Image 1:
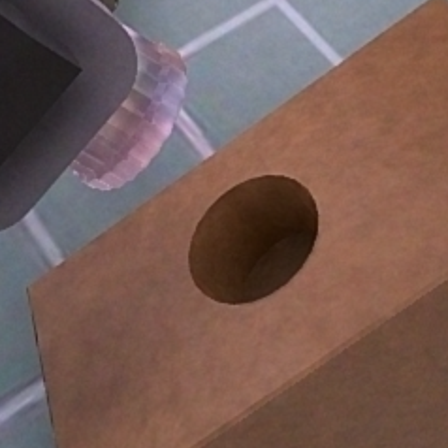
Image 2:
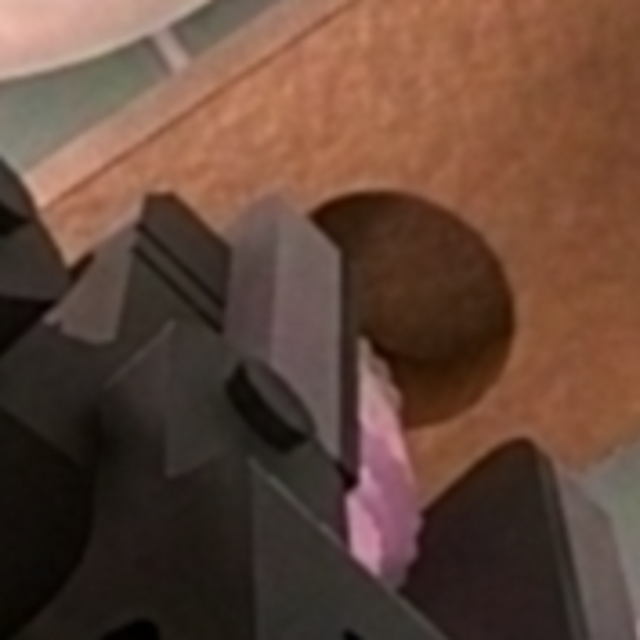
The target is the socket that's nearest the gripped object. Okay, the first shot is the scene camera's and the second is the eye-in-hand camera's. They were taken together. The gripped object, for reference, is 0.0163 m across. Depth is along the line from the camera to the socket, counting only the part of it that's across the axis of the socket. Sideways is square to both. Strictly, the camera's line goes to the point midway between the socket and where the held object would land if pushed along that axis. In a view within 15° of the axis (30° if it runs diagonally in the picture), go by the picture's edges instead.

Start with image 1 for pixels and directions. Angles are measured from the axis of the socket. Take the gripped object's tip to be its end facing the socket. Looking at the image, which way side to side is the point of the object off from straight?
Right
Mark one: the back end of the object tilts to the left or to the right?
left
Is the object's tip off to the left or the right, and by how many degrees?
The right, 15°
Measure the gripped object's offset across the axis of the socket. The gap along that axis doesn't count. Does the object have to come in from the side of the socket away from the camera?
No
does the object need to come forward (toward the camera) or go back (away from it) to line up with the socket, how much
back, 2.7 mm
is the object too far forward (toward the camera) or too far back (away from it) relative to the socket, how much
too far forward, 2.7 mm
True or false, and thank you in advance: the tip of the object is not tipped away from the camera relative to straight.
True
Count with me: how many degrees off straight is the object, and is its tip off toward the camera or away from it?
11 degrees, toward the camera.
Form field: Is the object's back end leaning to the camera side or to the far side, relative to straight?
The back end leans 11° to the far side.
